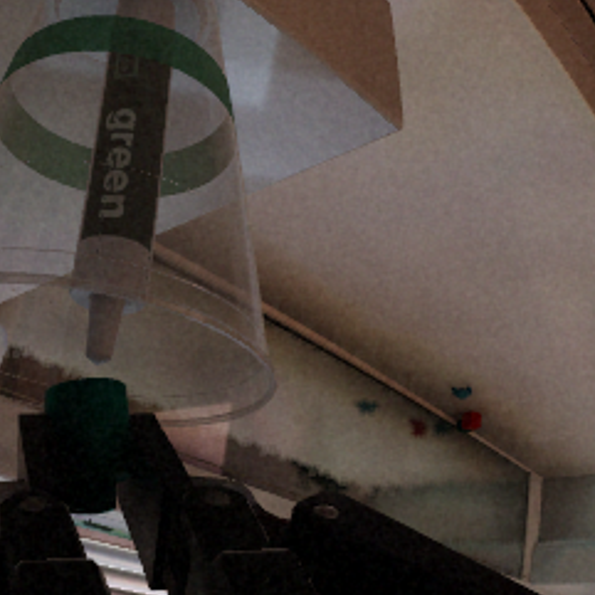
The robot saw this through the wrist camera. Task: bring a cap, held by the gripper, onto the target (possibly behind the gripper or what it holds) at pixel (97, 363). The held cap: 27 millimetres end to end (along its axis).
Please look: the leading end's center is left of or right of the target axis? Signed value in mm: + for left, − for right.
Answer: 2
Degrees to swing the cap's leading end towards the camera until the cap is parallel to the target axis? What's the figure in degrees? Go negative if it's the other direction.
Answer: 1
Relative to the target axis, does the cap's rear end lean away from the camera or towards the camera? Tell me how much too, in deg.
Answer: 1° towards
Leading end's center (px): (84, 388)
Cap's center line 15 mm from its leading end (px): (88, 455)
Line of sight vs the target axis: 71°
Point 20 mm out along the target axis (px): (82, 450)
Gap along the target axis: 6 mm
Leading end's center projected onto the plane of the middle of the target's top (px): (89, 361)
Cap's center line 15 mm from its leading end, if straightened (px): (72, 454)
